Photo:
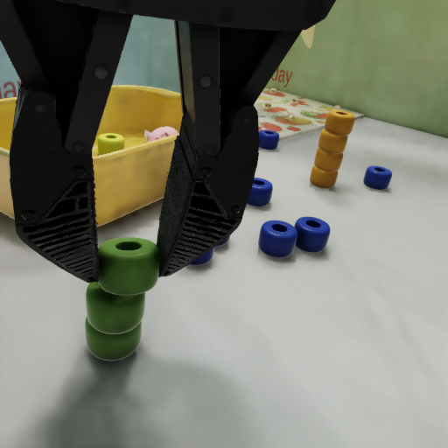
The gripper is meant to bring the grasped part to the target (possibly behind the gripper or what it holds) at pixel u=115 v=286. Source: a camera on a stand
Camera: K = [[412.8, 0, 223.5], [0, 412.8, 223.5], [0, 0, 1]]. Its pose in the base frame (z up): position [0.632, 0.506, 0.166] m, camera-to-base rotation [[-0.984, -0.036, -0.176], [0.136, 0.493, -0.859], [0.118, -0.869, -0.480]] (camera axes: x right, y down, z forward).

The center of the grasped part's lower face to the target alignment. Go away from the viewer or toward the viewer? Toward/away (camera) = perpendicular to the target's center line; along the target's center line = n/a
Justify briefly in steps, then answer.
Leading end at (128, 283), target at (115, 286)
Gap along the axis ≈ 3.6 mm
Pushed straight on, it lands at (128, 289)
Its miss has a component of 4.2 px toward the viewer
Scale that way ≈ 1.31 px/mm
Offset = 4.2 / 1.31 = 3.2 mm
Final answer: away
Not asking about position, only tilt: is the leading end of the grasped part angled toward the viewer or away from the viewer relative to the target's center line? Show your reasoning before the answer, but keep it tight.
Leading end at (128, 283)
10 mm back along its center line: (128, 264)
If it were straight, that would be at (128, 266)
The difference has a component of 2.5 px away from the viewer
At about 1.25 px/mm, that's 2.5 / 1.25 = 2.0 mm
Its tail end leans asin(2.0 / 10) = 12° that way, so its leading end points toward the viewer
Final answer: toward
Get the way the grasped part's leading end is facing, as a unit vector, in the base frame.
[-0.02, 0.20, -0.98]
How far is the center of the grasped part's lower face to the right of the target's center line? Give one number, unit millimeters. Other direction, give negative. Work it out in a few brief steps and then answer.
Leading end at (128, 283), target at (115, 286)
Gap along the axis ≈ 3.6 mm
Pushed straight on, it lands at (128, 289)
Its miss has a component of 12.5 px to the right
Scale that way ≈ 2.16 px/mm
Offset = 12.5 / 2.16 = 5.8 mm
Final answer: 5.8
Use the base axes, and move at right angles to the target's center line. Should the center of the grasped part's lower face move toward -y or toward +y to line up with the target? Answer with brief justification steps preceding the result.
Move to the right ≈ -5.8 mm, along [-1.00, -0.07, 0.00]
Move away from the viewer ≈ 3.2 mm, along [0.07, -1.00, 0.00]
y: -5.8 × -0.07 + 3.2 × -1.0 = -2.8 mm
Final answer: -y
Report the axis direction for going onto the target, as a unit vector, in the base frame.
[0.00, 0.00, -1.00]
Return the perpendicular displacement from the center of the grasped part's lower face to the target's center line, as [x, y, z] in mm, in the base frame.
[6.0, -2.7, 0.0]
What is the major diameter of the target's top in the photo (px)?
55 px
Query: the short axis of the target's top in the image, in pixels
33 px
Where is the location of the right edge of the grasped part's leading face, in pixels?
(157, 282)
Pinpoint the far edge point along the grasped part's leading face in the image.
(128, 272)
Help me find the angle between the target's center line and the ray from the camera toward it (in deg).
52 degrees
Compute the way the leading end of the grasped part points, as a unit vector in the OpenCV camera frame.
[-0.07, 0.95, 0.30]
